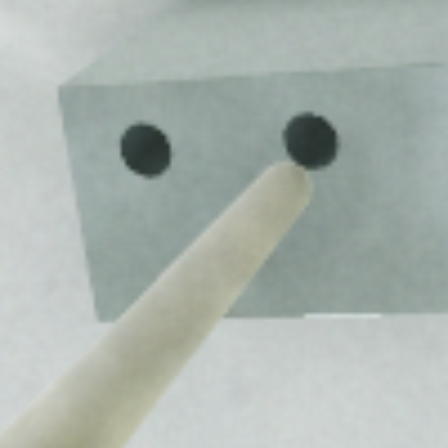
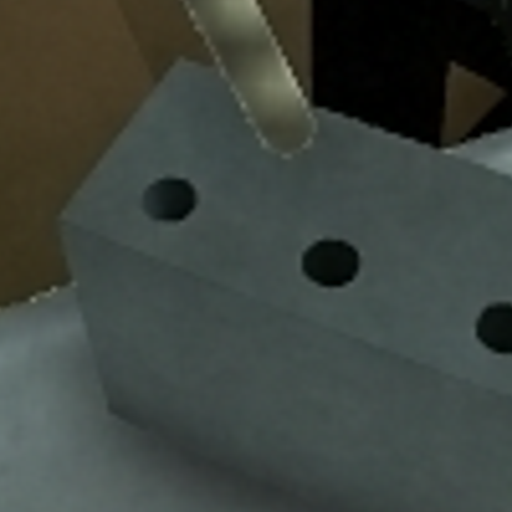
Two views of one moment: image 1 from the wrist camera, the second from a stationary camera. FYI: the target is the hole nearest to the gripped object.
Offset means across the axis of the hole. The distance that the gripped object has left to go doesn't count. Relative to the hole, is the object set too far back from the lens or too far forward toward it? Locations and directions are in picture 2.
Too far back from the lens, 1.0 mm.
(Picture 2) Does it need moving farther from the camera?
No.
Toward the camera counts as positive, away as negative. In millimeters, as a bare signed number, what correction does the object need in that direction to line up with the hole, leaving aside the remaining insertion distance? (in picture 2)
1.0
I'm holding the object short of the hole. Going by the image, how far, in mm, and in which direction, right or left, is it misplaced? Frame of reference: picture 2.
4.1 mm, left
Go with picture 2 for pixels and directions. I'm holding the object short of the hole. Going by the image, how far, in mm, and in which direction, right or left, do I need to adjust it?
4.1 mm, right
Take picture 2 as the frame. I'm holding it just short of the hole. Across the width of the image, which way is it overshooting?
To the left.
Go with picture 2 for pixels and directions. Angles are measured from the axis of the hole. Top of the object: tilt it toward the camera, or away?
Away
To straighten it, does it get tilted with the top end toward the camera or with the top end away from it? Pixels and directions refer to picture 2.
Top away
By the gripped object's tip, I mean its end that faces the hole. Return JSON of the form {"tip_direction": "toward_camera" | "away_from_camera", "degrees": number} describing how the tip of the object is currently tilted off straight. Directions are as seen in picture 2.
{"tip_direction": "away_from_camera", "degrees": 4}
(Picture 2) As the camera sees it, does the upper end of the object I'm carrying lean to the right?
No
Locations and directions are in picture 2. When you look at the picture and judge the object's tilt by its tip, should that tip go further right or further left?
The tip should go further left.
